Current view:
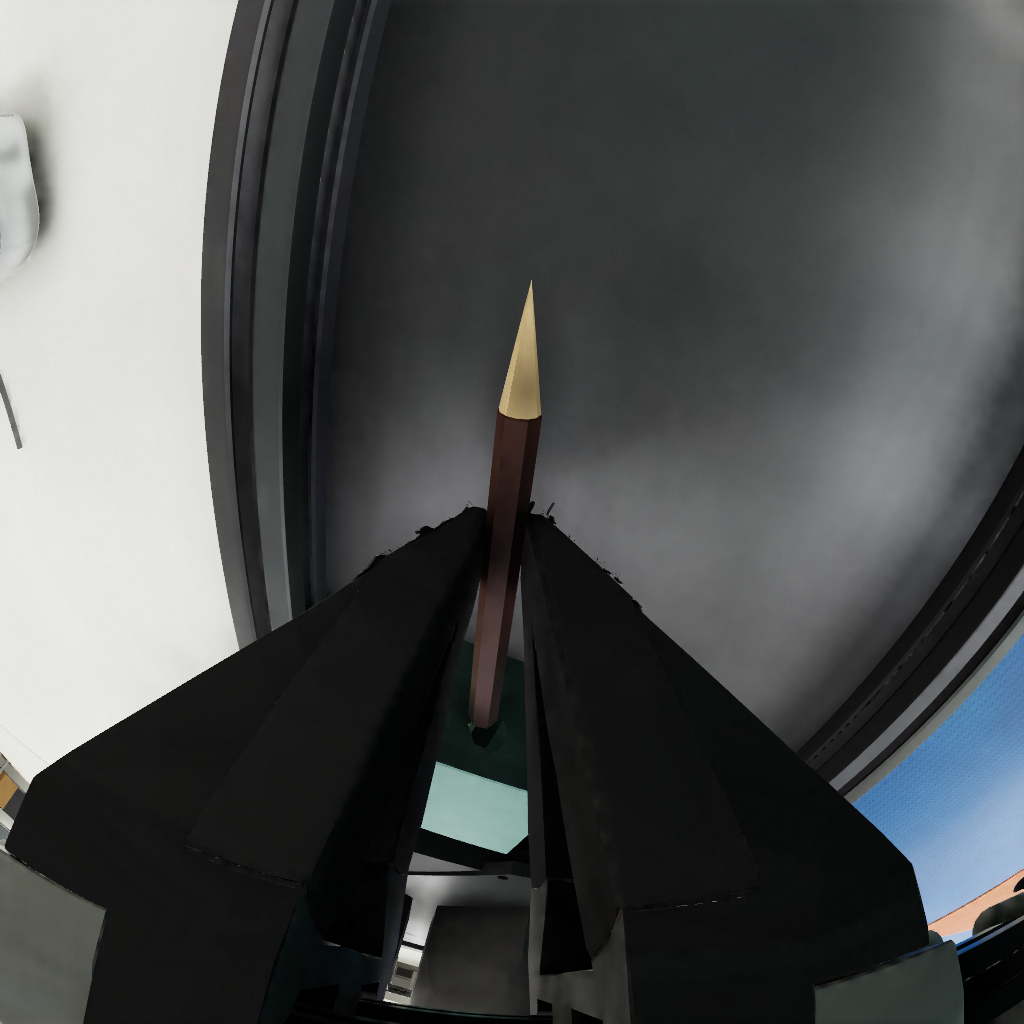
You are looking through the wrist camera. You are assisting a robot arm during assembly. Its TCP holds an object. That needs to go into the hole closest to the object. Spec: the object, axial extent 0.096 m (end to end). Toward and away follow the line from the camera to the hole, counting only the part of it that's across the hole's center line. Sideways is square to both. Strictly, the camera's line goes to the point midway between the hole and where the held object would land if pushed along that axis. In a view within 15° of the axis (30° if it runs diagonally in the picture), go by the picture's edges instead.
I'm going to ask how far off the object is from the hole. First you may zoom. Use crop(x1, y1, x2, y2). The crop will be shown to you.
crop(400, 650, 560, 810)
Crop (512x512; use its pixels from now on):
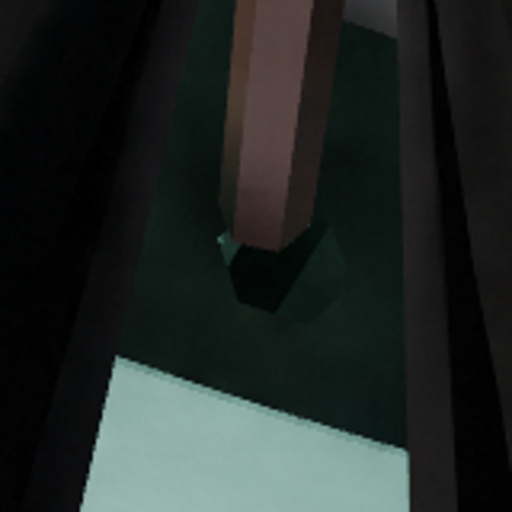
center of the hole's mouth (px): [285, 262]
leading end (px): [263, 218]
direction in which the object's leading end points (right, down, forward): [-0.11, 0.84, 0.53]
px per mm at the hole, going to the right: 13.5
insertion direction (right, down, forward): [-0.31, 0.78, 0.55]
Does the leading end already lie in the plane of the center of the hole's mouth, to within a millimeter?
yes
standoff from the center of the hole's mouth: 0.7 mm
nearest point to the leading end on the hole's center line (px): [288, 257]
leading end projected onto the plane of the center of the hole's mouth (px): [261, 222]
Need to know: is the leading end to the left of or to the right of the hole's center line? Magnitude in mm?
3.0 mm left
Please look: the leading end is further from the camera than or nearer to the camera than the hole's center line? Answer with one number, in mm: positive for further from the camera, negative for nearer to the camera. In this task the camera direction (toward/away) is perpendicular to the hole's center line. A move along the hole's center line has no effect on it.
2.1
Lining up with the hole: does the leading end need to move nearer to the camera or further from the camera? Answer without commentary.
nearer
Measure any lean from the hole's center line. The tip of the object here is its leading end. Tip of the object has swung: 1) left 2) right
2
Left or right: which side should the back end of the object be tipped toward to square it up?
Right
